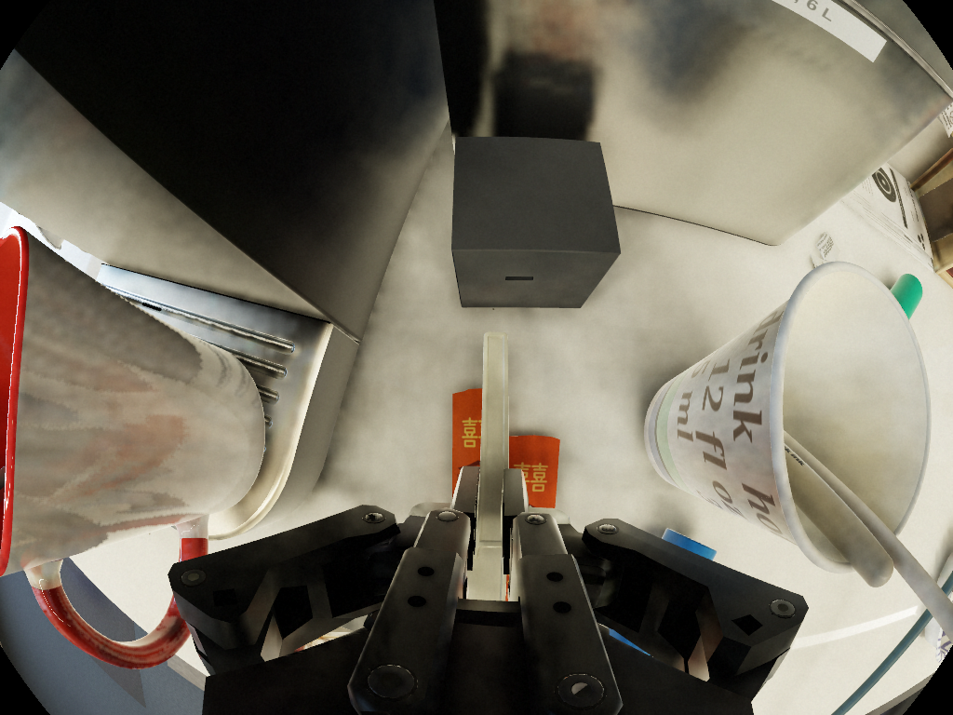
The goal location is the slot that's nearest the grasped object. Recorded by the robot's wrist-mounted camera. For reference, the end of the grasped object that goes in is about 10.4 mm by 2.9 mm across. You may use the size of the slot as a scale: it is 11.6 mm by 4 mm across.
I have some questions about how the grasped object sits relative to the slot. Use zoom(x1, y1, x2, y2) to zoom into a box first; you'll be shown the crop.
zoom(410, 230, 620, 440)
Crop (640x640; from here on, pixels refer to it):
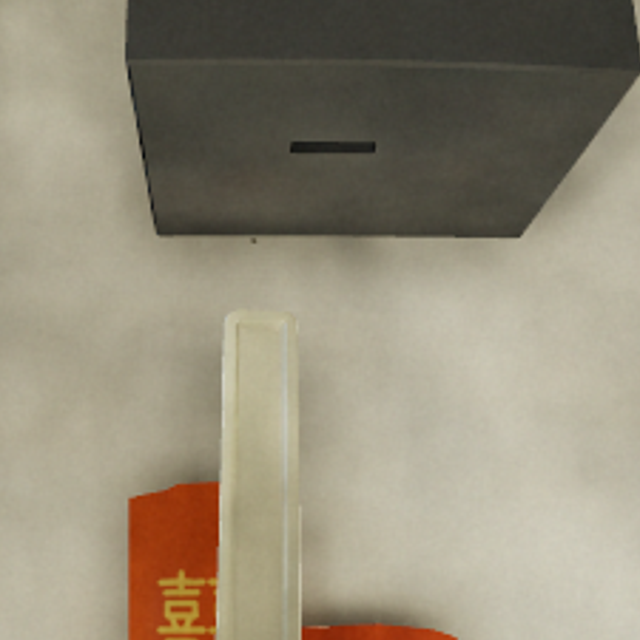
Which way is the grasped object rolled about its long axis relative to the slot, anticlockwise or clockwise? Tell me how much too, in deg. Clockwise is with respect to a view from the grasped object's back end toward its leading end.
0.8 degrees clockwise
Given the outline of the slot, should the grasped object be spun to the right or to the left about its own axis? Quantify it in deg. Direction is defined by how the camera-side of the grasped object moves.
0.8 degrees left
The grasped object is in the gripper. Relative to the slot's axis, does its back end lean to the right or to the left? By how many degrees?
0.9 degrees left
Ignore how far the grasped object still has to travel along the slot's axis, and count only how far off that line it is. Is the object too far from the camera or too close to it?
Too far from the camera, by 2 mm.
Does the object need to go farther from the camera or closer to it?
Closer to the camera, by 2 mm.
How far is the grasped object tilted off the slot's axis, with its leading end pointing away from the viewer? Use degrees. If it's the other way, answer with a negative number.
+1.3
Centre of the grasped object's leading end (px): [260, 313]
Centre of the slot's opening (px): [332, 147]
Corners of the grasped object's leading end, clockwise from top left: [224, 309], [297, 311], [296, 317], [224, 315]
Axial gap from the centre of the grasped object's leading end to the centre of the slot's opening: 23 mm
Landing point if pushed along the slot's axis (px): [258, 154]
